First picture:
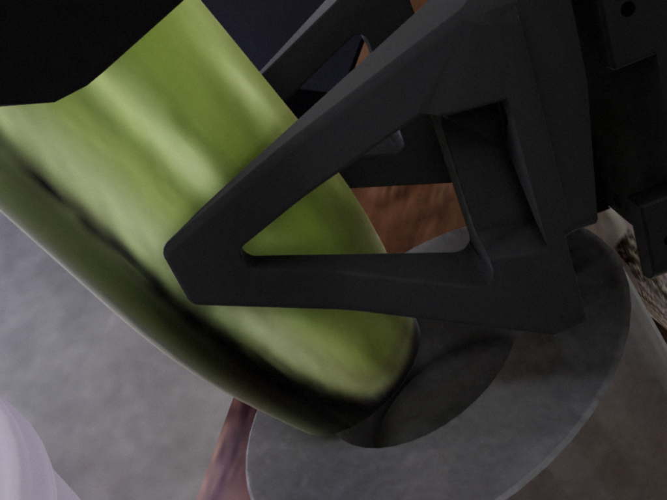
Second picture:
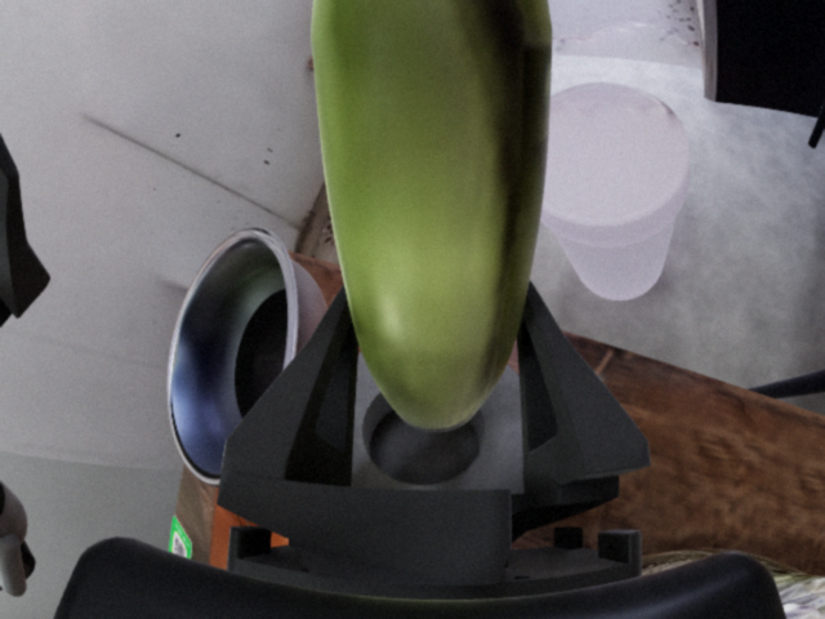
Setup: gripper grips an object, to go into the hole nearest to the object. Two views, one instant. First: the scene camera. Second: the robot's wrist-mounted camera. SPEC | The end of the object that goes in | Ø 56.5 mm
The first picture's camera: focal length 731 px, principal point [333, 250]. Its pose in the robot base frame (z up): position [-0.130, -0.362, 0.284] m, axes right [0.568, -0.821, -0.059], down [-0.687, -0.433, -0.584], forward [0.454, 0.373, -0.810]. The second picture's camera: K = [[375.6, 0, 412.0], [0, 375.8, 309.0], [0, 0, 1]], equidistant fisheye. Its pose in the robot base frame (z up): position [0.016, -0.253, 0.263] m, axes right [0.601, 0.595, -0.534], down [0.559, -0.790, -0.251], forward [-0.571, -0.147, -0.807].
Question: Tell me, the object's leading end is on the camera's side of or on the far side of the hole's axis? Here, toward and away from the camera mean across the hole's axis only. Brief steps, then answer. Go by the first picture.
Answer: The first picture: leading end at [356, 370], hole at [415, 357]
The second picture: leading end at [436, 394], hole at [423, 426]
Let g be the gap along the axis, d the offset away from the first picture's camera, and s the offset to the right in the first picture
s ≈ -15.0 mm
In the first picture it looks 7.1 mm out along the axis: 0.83 g + 0.56 d + 0.03 s = 7.1
In the second picture it looks 7.1 mm across the axis (right is positive): 0.99 d + 0.15 s = 7.1
Solving: g = 2.7 mm, d = 9.4 mm
Answer: Far side
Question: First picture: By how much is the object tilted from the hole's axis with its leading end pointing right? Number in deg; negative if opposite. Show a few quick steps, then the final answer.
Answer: Leading end at [356, 370]
50 mm back along its center line: [237, 246]
If it were straight, that would be at [247, 239]
The difference has a component of 11.9 px left
At about 3.99 px/mm, that's 11.9 / 3.99 = 3.0 mm
Its rear end leans asin(3.0 / 50) = 3° that way, so its leading end points right
Answer: 3
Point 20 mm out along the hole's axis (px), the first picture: [375, 305]
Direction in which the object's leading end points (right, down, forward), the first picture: [0.61, 0.69, 0.39]
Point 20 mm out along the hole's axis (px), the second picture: [422, 406]
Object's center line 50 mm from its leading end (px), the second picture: [436, 322]
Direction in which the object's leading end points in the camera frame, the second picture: [0.05, 0.73, 0.68]
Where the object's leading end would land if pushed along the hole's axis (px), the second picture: [436, 397]
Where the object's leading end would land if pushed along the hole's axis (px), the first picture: [361, 377]
